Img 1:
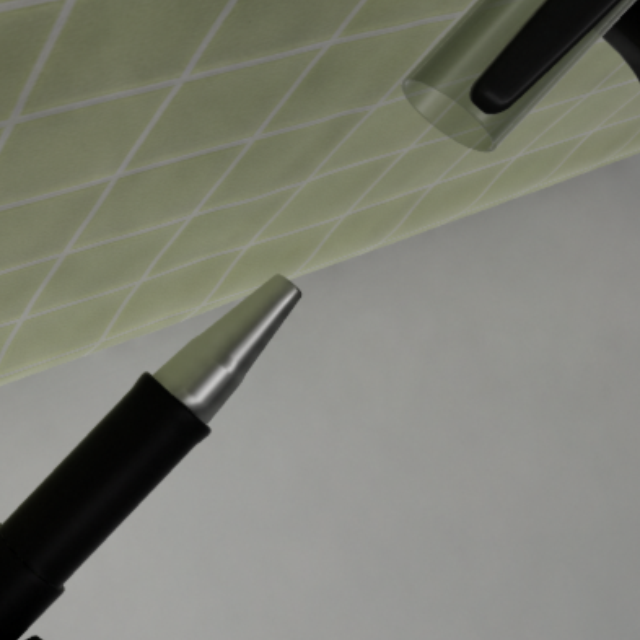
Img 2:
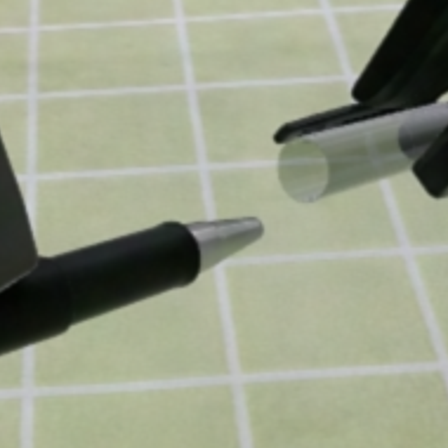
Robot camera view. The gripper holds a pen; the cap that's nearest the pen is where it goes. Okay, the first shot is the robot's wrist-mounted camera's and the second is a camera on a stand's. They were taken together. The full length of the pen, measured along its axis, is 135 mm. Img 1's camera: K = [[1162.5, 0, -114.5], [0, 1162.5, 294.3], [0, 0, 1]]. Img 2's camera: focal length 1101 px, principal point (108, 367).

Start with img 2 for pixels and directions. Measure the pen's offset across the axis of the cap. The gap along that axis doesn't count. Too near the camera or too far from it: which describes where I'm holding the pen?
Too near the camera.
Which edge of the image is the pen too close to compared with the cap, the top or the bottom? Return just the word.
bottom
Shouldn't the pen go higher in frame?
Yes
